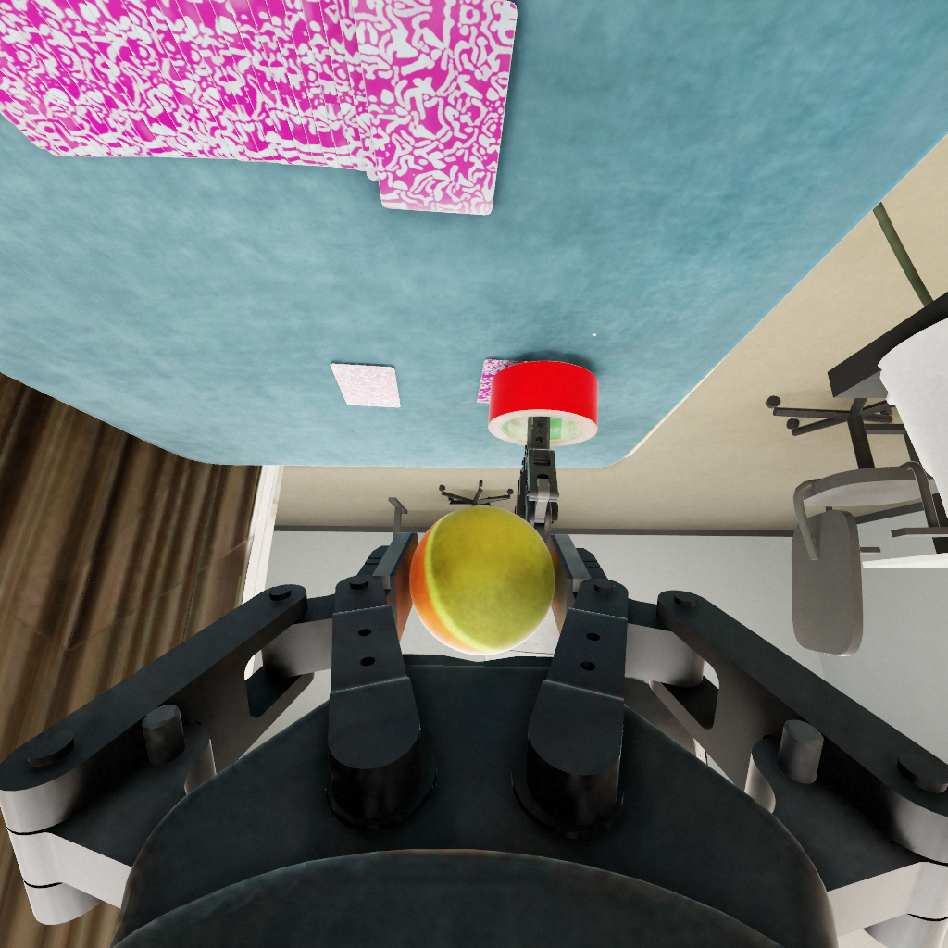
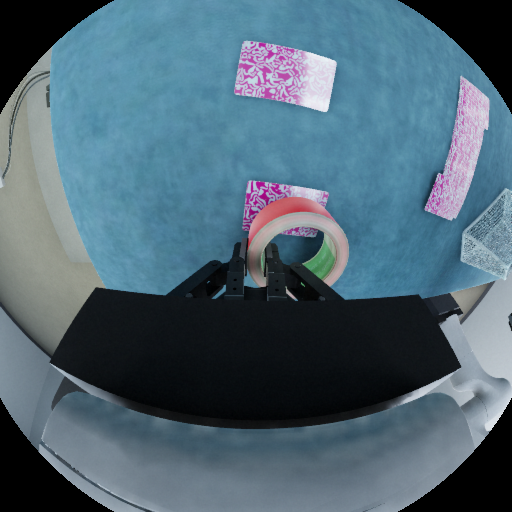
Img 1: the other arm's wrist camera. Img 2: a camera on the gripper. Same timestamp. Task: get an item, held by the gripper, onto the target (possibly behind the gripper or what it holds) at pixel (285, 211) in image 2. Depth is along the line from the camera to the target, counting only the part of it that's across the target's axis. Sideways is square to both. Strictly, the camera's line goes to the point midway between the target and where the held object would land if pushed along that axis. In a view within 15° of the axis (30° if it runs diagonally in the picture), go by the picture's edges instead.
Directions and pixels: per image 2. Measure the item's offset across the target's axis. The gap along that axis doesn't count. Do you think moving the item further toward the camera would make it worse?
No
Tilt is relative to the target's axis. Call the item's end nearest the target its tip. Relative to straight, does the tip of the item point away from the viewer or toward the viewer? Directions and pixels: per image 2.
away
